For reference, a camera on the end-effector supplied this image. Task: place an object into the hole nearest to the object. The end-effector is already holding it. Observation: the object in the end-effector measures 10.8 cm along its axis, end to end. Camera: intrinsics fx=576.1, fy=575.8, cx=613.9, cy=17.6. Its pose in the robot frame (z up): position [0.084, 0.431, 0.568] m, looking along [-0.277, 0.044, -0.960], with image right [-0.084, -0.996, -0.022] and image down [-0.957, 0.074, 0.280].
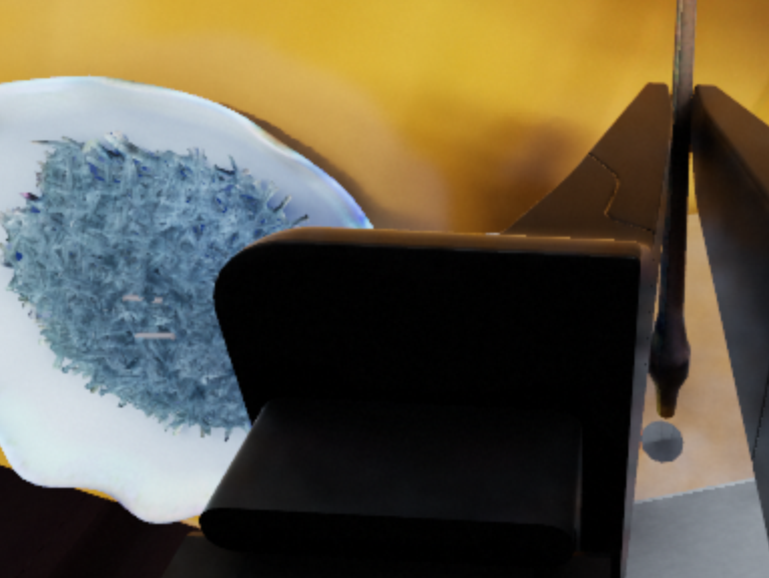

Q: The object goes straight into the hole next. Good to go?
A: No. Tilt the object's rear end 4 deg to the near side, pivoting on its leading end. Move the object 2.2 mm to the far side. Then push it straight in.
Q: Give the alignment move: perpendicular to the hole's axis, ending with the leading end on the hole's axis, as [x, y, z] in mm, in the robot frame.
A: [0.0, 0.0, -2.2]
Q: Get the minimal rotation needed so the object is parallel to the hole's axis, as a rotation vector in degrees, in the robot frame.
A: [-1, -4, -1]
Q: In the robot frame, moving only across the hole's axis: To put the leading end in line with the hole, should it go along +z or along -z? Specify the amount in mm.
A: 2.2 mm -z
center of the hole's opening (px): [662, 440]
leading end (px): [665, 410]
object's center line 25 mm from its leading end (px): [671, 308]
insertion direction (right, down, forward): [-0.03, 0.96, 0.28]
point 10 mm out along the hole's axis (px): [664, 406]
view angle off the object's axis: 44 deg
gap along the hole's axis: 11.5 mm
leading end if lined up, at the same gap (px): [665, 401]
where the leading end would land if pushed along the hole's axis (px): [662, 450]
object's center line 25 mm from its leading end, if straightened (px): [673, 315]
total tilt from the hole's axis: 5 deg
